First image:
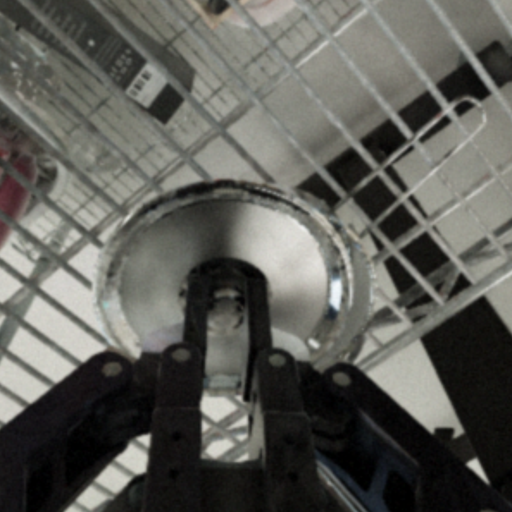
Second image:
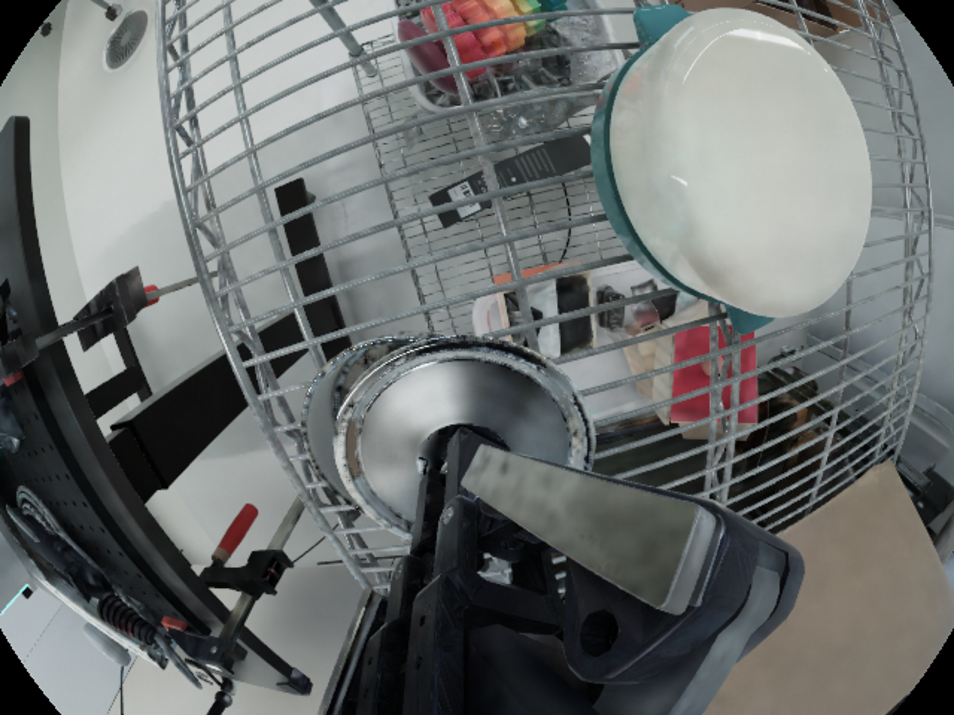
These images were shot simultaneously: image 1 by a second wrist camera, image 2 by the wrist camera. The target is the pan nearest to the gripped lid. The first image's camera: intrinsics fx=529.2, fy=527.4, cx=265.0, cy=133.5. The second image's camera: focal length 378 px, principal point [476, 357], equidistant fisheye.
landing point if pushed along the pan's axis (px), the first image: [225, 267]
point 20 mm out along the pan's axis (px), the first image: [267, 336]
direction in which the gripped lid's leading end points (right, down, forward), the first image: [-0.06, -0.35, 0.94]
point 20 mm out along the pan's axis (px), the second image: [401, 478]

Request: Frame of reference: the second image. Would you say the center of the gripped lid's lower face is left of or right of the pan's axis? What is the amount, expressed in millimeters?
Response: right, 22.3 mm

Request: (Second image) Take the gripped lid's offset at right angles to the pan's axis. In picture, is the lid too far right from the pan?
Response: Yes
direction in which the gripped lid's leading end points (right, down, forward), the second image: [-0.03, -0.35, 0.94]
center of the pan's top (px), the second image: [409, 449]
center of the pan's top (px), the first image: [264, 303]
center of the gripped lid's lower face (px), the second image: [464, 458]
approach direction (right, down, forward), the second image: [-0.02, -0.34, 0.94]
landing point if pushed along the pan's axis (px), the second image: [465, 437]
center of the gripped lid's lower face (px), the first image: [225, 290]

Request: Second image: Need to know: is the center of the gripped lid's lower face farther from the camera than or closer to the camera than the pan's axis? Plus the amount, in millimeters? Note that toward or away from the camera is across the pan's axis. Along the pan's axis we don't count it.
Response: closer, 10.3 mm

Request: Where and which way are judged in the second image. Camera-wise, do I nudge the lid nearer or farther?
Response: farther
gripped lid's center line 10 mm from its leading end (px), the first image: [224, 307]
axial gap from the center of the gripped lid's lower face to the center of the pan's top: 15.1 mm
